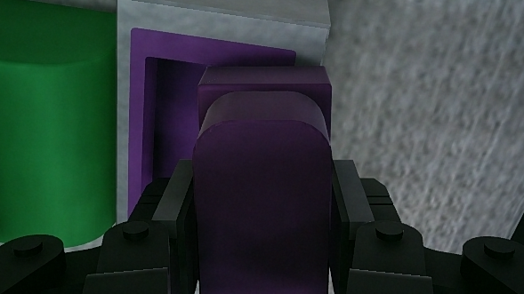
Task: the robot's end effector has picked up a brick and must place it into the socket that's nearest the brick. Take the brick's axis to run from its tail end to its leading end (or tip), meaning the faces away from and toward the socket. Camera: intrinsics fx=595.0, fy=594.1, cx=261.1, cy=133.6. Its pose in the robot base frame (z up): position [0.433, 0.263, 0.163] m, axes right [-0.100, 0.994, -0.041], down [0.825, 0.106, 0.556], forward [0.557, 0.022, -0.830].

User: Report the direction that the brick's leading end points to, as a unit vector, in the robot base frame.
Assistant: [0.24, 0.01, -0.97]
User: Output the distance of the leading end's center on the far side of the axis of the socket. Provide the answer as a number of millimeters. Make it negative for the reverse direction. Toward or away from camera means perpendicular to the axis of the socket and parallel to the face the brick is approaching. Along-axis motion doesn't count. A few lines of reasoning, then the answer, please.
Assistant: Leading end at (266, 178), socket at (201, 166)
Gap along the axis ≈ 8.4 mm
Pushed straight in, it lands at (267, 160)
Its miss has a component of 15.2 px towards the camera
Scale that way ≈ 2.79 px/mm
Offset = 15.2 / 2.79 = 5.4 mm
Answer: -5.4
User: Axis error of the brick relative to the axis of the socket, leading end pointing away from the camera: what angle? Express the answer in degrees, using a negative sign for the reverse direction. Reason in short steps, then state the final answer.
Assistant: Leading end at (266, 178)
30 mm back along its center line: (264, 232)
If it were straight, that would be at (262, 258)
The difference has a component of 23.0 px towards the camera
At about 3.19 px/mm, that's 23.0 / 3.19 = 7.2 mm
Its tail end leans asin(7.2 / 30) = 14° that way, so its leading end points away from the camera
Answer: 14
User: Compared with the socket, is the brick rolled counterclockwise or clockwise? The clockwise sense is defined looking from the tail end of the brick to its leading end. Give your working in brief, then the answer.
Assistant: Across its leading end, its midline runs from (210, 178) to (323, 178)
Matched to the socket, that would run from (210, 170) to (322, 186)
So it's rolled about 9° counterclockwise
Answer: counterclockwise
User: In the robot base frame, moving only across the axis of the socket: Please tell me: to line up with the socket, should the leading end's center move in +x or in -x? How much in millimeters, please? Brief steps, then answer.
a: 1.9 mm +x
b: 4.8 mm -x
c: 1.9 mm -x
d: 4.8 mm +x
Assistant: Move right ≈ -18.6 mm, along [0.03, 1.00, 0.00]
Move away from the camera ≈ 5.4 mm, along [1.00, -0.03, 0.00]
x: -18.6 × 0.03 + 5.4 × 1.0 = 4.8 mm
Answer: d
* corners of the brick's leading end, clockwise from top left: (205, 66), (326, 65), (320, 276), (214, 276)
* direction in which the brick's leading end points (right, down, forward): [0.02, -0.34, 0.94]
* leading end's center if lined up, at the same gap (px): (197, 184)
